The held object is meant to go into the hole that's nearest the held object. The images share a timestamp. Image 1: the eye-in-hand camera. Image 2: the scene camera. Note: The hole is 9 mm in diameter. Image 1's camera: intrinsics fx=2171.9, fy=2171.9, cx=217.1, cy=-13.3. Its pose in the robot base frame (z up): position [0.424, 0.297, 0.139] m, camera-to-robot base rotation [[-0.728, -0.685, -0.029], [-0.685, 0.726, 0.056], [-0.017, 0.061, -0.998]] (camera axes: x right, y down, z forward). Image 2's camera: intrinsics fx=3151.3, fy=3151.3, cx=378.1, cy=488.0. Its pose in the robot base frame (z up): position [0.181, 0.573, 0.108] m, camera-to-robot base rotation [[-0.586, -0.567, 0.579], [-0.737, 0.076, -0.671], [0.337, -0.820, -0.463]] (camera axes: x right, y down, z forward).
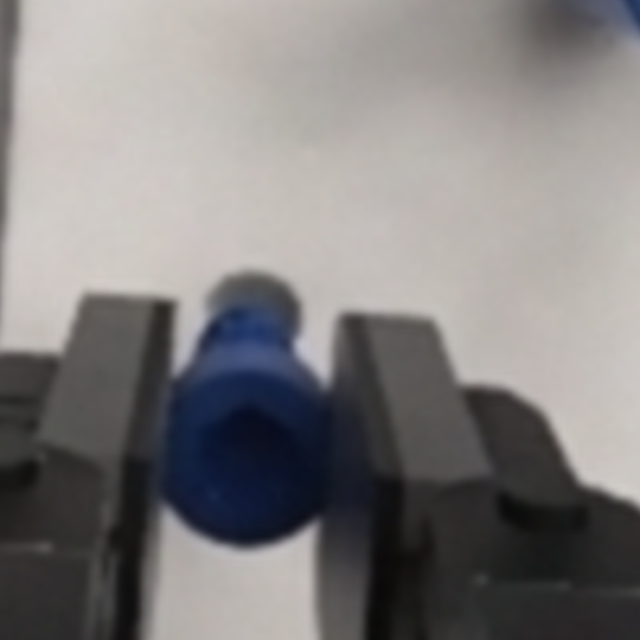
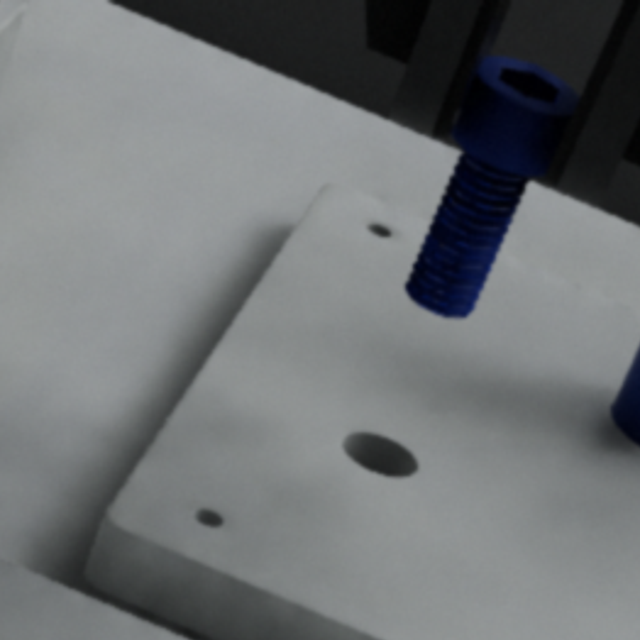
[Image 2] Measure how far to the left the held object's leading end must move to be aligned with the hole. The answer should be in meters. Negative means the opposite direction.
-0.0005
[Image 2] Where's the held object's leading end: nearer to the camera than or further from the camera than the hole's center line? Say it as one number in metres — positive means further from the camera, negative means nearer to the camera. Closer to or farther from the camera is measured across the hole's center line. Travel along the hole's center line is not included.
0.0015
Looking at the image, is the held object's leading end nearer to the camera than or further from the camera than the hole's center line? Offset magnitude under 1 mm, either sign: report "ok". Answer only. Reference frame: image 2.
further
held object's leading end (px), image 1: x=245, y=355
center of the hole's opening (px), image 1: x=251, y=321
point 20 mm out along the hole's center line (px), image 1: x=250, y=373
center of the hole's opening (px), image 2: x=380, y=454
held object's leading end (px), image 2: x=438, y=300
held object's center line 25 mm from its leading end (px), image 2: x=518, y=110
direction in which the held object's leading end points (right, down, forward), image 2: [-0.34, 0.80, 0.49]
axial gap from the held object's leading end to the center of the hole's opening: 0.0201 m
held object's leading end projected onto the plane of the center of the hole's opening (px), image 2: x=378, y=446
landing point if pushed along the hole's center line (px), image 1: x=246, y=304
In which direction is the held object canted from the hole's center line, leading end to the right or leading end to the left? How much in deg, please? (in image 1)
left, 1°
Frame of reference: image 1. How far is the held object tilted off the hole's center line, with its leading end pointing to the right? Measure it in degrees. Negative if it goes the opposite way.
-1
